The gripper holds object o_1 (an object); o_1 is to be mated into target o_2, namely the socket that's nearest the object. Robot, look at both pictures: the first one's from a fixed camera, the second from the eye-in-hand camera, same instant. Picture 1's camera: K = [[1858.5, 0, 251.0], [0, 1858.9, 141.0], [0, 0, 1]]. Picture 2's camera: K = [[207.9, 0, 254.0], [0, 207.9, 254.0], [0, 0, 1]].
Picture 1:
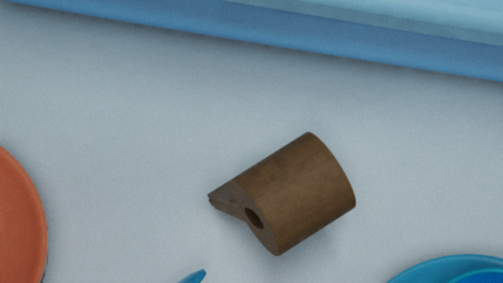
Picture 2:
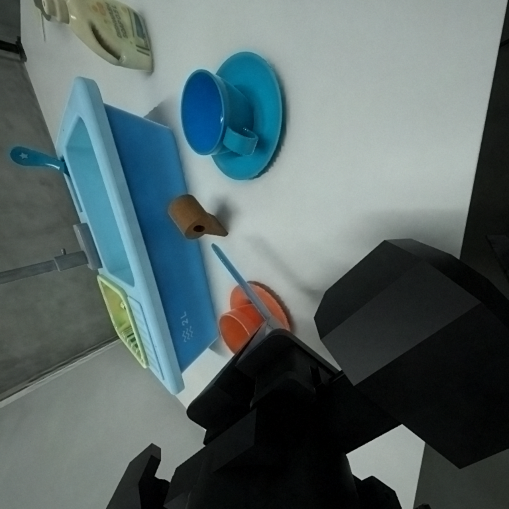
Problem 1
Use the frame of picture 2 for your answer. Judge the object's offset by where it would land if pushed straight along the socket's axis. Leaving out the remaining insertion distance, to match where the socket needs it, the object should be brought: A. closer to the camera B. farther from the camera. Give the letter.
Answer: B
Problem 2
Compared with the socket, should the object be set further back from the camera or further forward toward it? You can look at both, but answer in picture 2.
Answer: Further back
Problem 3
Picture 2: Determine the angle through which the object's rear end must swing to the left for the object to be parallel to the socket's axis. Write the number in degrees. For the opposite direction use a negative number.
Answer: 0
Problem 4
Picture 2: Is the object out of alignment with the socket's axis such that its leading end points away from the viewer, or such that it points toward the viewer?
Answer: away
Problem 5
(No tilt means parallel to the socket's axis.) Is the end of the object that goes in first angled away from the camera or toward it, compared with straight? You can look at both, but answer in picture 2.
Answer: away
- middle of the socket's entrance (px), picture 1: (254, 218)
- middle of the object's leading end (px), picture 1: (204, 271)
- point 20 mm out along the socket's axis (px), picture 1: (207, 248)
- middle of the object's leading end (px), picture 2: (212, 244)
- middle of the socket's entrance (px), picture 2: (199, 228)
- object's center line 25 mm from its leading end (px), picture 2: (227, 263)
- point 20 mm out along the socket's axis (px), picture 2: (210, 243)
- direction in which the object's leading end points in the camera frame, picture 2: [-0.60, -0.72, 0.35]
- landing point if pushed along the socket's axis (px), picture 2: (198, 224)
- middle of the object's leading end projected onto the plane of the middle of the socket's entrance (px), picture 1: (266, 231)
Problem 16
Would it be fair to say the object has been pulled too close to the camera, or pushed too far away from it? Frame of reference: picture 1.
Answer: pulled
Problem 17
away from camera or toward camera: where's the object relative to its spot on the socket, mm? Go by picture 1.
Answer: toward camera, 5 mm
